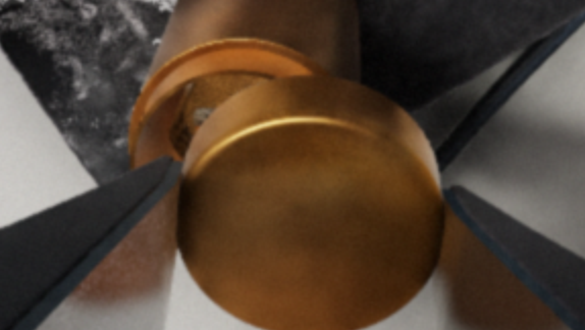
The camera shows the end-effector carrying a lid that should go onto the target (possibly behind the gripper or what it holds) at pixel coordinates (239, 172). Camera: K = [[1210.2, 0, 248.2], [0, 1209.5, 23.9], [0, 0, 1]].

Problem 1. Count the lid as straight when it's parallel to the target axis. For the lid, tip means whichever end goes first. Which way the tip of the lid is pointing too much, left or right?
It points too much to the left.
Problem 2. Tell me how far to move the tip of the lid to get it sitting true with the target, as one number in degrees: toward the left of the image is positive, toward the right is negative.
-2°
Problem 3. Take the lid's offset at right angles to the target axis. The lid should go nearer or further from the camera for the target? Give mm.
Further, 2.8 mm.
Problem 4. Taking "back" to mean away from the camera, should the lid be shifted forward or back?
back
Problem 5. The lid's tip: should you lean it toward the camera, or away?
away
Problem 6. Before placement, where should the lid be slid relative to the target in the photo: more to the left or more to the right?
It should be slid more to the left.
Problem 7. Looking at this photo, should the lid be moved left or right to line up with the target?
It should be moved left.
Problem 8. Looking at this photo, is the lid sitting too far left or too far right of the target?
It's sitting too far right.
